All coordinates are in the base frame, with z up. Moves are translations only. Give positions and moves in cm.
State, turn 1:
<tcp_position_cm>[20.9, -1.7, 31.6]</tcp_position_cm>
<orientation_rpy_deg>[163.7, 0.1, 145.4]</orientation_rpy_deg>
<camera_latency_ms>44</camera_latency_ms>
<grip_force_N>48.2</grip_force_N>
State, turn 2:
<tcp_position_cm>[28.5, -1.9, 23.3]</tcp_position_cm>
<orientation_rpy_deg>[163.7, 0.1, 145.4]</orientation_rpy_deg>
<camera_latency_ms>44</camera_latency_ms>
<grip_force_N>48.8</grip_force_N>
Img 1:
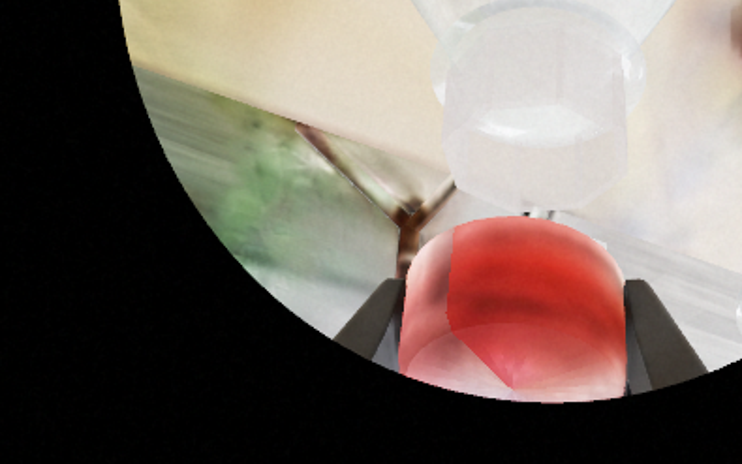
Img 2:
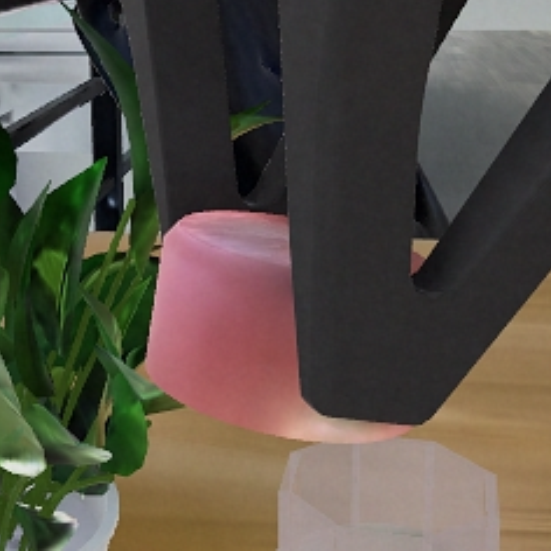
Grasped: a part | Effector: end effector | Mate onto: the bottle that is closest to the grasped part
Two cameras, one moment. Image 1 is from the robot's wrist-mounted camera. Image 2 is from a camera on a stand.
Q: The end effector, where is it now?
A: [28.5, -1.9, 23.3]
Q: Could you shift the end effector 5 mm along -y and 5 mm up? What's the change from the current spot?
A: [0.0, -0.5, 0.5]
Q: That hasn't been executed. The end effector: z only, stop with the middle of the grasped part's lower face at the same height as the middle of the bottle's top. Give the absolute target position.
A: [28.5, -1.9, 21.9]
